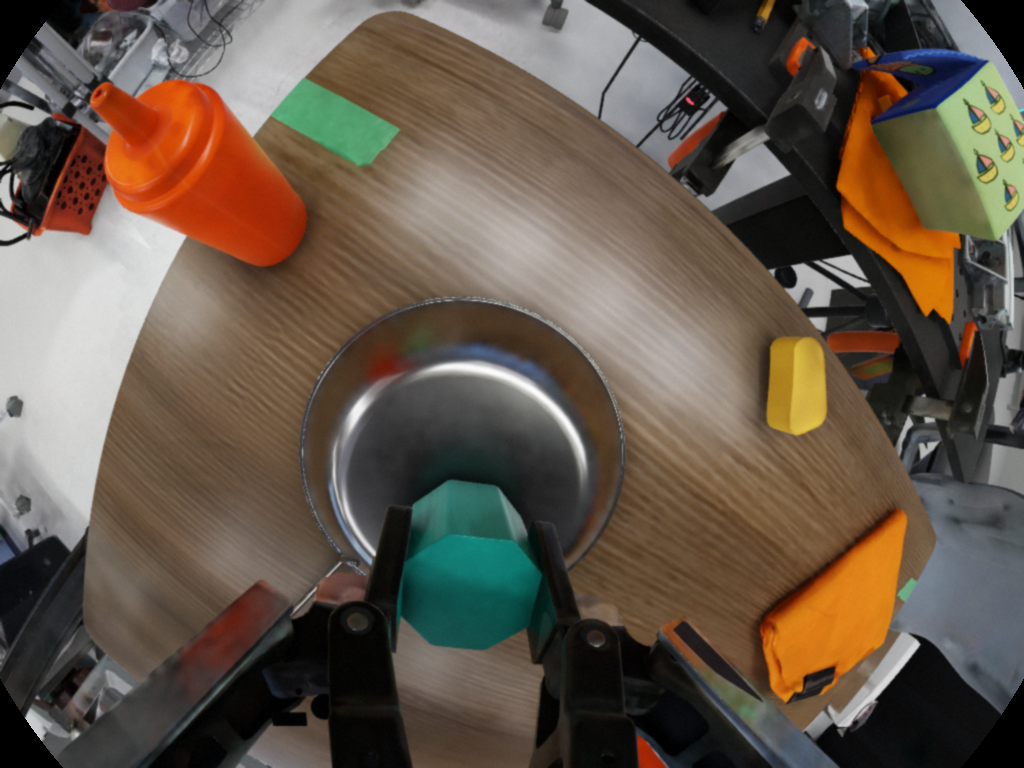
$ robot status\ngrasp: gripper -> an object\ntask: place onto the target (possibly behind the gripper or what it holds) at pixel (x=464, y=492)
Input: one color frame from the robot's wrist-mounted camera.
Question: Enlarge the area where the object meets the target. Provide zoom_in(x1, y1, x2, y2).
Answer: zoom_in(220, 208, 780, 768)
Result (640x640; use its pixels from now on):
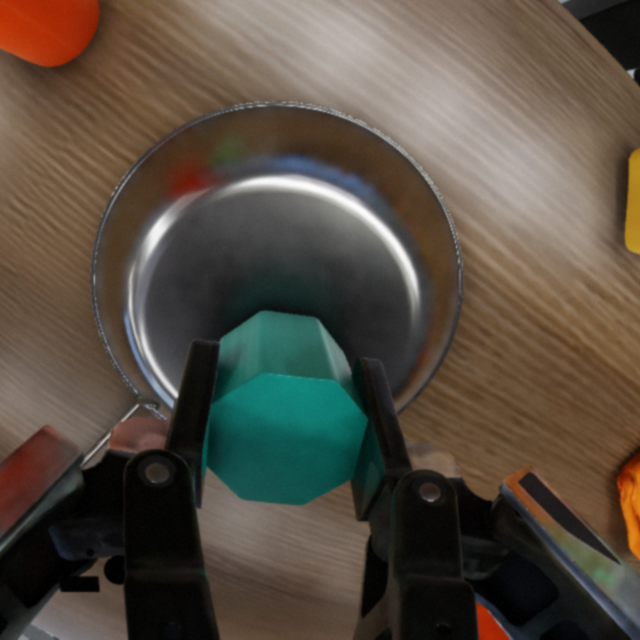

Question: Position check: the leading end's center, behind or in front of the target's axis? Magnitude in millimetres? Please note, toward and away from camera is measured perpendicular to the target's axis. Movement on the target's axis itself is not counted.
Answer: behind, 13.6 mm

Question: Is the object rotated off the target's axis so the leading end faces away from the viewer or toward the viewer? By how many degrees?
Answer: 0 deg
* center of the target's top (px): (279, 324)
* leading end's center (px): (279, 369)
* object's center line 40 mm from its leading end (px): (286, 445)
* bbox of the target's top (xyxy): [131, 173, 424, 446]
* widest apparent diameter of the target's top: 294 px
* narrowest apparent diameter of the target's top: 273 px
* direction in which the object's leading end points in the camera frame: [-0.14, -0.10, 0.98]
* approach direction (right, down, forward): [-0.13, -0.10, 0.99]
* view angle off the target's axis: 21 deg
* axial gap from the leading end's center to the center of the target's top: 3.0 mm
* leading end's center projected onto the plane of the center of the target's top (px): (279, 365)
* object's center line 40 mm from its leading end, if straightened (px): (283, 446)
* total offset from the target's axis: 13.6 mm
